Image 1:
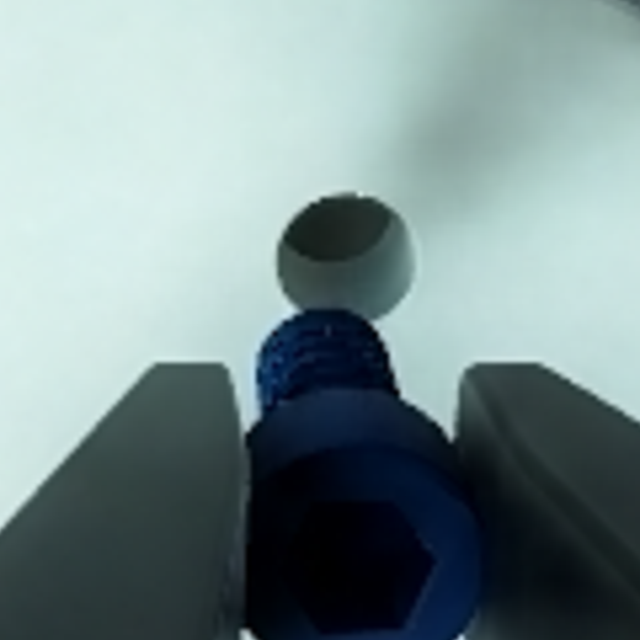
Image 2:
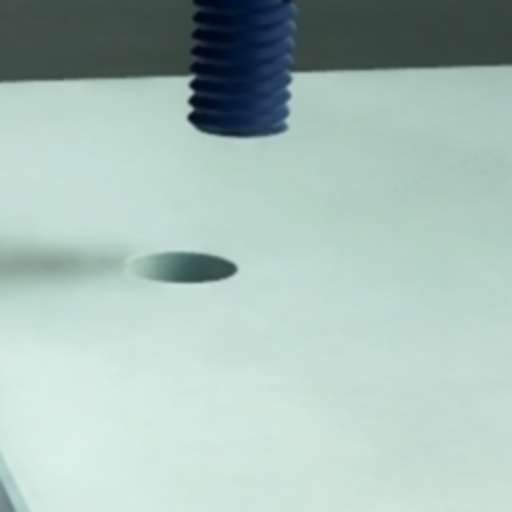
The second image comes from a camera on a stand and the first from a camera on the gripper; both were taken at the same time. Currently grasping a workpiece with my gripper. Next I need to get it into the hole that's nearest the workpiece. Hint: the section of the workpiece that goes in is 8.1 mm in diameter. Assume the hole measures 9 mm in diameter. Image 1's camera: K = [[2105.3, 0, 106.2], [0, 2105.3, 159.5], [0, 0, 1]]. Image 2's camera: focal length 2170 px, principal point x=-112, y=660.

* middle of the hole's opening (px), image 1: x=346, y=261
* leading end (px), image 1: x=322, y=367
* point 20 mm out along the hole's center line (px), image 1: x=374, y=367
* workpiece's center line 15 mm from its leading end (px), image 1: x=338, y=461
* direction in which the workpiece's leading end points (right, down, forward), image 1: [0.04, -0.24, 0.97]
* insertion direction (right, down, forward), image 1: [0.03, -0.25, 0.97]
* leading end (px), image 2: x=237, y=126
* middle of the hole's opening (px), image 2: x=180, y=266
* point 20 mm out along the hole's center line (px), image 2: x=194, y=16
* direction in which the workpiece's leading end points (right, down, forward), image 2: [0.01, 0.89, 0.46]
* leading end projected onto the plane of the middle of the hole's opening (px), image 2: x=228, y=266
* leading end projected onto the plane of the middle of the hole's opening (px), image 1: x=310, y=306
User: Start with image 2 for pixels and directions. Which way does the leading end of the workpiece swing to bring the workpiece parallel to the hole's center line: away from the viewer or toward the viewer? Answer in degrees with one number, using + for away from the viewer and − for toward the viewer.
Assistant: -0.9
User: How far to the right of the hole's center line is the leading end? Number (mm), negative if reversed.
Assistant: 4
